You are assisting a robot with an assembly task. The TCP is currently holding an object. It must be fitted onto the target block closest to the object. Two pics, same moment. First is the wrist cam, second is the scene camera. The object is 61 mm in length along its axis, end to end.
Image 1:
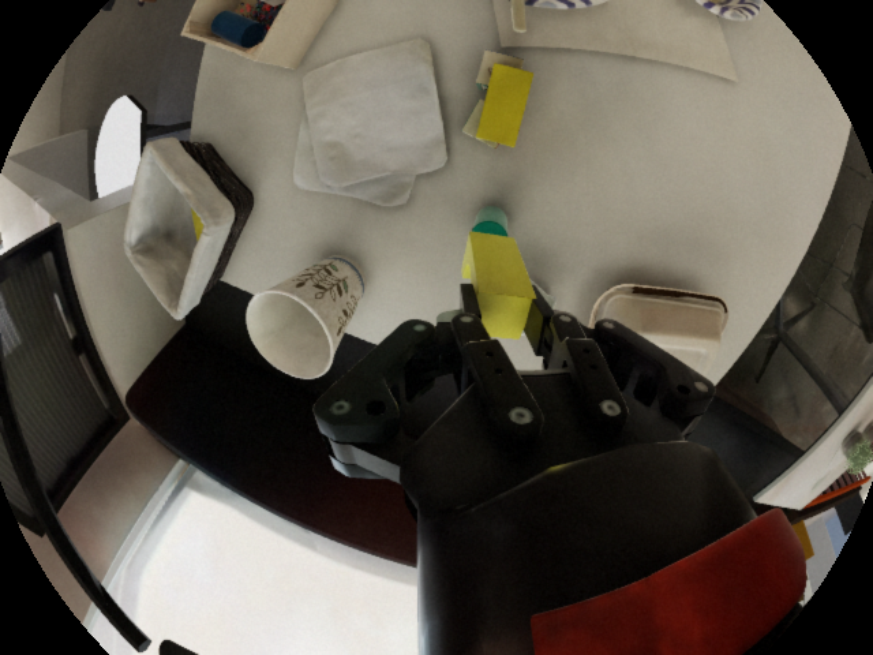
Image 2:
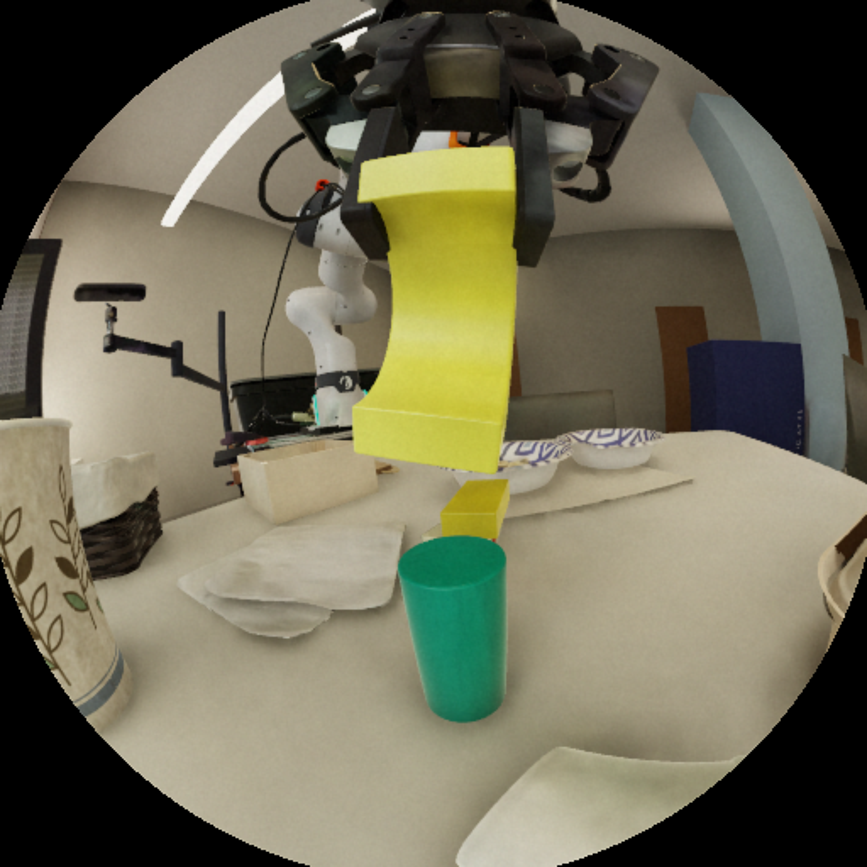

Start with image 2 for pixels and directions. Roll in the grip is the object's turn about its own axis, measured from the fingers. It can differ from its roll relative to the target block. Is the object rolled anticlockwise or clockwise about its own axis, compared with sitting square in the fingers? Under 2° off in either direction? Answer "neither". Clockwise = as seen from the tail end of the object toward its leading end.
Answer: Clockwise
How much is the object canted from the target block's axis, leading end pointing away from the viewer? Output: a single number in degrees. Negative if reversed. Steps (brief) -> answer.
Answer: If it were straight, the object would be seen about 83° from end-on
It's seen about 70° from end-on
Its tail end leans 83 - 70 = 13° toward the viewer, so its leading end points away from the viewer
Answer: 13
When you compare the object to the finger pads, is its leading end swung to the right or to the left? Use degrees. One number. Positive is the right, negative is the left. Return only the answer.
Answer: 1
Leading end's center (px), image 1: (487, 253)
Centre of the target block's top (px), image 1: (488, 239)
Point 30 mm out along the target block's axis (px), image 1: (487, 252)
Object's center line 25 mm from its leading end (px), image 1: (492, 276)
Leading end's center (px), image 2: (439, 440)
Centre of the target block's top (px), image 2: (451, 557)
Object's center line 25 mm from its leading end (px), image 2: (444, 330)
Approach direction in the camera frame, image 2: [0.11, 0.99, 0.10]
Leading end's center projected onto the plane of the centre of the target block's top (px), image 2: (451, 557)
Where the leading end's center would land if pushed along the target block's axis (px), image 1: (488, 239)
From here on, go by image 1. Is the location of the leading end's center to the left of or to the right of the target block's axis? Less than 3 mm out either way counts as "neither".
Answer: neither
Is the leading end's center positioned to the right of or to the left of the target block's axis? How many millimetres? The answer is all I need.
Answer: Right, 0.1 mm
